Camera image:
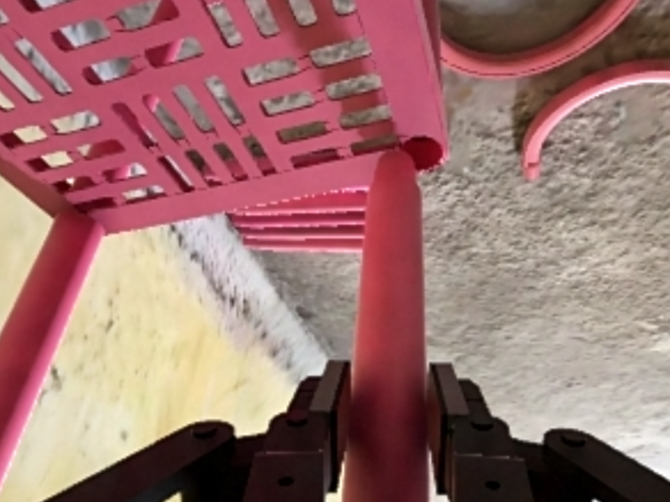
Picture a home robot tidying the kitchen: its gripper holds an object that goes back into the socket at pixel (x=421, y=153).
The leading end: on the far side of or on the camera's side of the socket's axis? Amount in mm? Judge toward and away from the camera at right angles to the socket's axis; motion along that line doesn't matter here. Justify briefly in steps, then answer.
Leading end at (395,166), socket at (421,153)
Gap along the axis ≈ 5.0 mm
Pushed straight in, it lands at (395,158)
Its miss has a component of 4.9 px away from the camera
Scale that way ≈ 1.62 px/mm
Offset = 4.9 / 1.62 = 3.0 mm
Answer: Far side, 3.0 mm

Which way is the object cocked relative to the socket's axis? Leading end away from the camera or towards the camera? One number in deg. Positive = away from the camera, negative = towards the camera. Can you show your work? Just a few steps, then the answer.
If it were straight, the object would be seen about 42° from end-on
It's seen about 33° from end-on
Its rear end leans 42 - 33 = 9° towards the camera, so its leading end points away from the camera
Answer: 9

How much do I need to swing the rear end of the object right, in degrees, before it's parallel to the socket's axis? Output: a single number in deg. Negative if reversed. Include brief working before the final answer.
Leading end at (395,166)
50 mm back along its center line: (393,234)
If it were straight, that would be at (393,247)
The difference has a component of 0.2 px right
At about 2.35 px/mm, that's 0.2 / 2.35 = 0.1 mm
Its rear end leans asin(0.1 / 50) = 0° that way
Answer: 0
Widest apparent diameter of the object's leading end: 37 px
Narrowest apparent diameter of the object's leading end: 32 px
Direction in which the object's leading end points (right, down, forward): [0.02, -0.76, 0.65]
